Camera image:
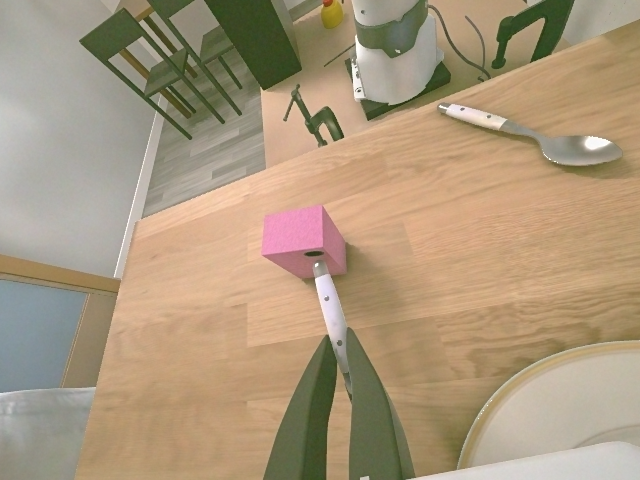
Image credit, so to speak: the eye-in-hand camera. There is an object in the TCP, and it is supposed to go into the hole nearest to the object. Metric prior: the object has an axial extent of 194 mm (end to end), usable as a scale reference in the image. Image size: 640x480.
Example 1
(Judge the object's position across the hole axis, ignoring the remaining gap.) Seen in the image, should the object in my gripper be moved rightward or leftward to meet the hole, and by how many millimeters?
Leftward, 3.0 mm

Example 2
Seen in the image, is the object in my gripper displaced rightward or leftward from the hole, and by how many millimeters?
Rightward, 3.0 mm
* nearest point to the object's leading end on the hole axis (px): (313, 259)
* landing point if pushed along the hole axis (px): (317, 254)
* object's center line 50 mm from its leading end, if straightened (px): (317, 322)
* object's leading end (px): (317, 260)

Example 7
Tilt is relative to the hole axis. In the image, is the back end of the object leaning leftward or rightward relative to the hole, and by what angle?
Rightward, 15°

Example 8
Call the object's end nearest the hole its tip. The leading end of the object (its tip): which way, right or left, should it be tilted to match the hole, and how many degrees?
Right, 15°
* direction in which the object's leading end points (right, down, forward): [-0.27, -0.87, 0.41]

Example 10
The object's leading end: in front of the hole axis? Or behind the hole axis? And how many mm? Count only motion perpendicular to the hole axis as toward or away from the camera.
Can't tell exactly from this view: probably between 4.0 mm in front and 6.0 mm behind. I'd look again from closer, or from another side.
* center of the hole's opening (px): (313, 253)
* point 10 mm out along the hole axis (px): (313, 265)
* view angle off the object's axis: 70°
